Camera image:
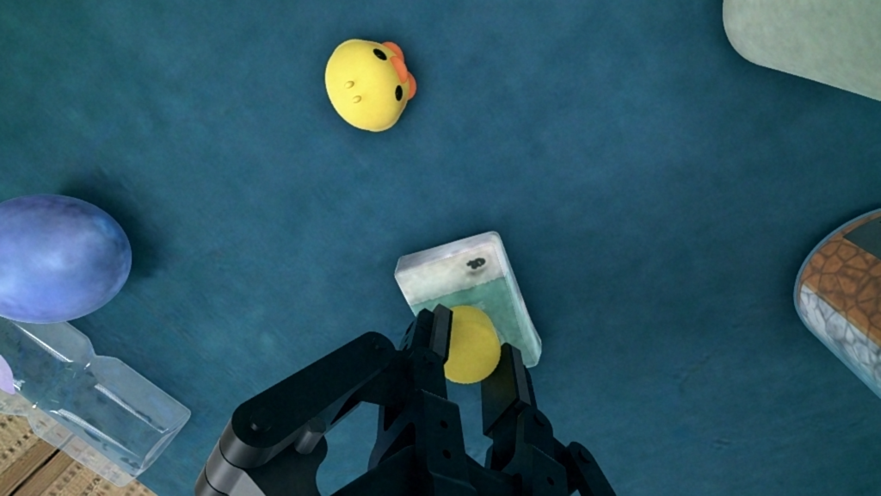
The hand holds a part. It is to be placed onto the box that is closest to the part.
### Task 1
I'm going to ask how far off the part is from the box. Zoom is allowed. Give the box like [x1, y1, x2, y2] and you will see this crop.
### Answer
[330, 200, 600, 470]
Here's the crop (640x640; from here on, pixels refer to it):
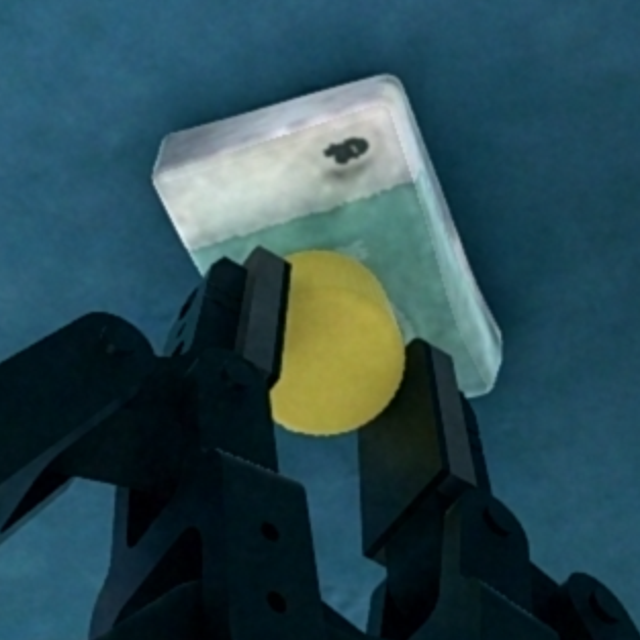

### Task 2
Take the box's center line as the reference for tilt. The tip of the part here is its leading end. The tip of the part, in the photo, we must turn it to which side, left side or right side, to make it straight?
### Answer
right

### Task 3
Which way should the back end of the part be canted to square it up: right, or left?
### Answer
It should be canted left.

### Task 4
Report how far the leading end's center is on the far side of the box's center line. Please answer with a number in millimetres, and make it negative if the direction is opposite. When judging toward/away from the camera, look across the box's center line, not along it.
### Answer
3

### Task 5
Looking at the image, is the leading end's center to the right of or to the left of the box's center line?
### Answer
left

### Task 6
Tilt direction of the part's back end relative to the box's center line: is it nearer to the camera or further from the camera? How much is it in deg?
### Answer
15 deg nearer

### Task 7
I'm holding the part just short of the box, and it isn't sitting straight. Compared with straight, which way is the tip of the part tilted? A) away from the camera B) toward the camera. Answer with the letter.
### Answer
A

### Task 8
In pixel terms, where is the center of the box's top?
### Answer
(330, 288)

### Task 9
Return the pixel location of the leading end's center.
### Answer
(315, 320)

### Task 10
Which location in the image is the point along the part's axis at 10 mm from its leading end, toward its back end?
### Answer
(320, 341)

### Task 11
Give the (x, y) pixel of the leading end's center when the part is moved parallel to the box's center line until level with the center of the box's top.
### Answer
(317, 300)
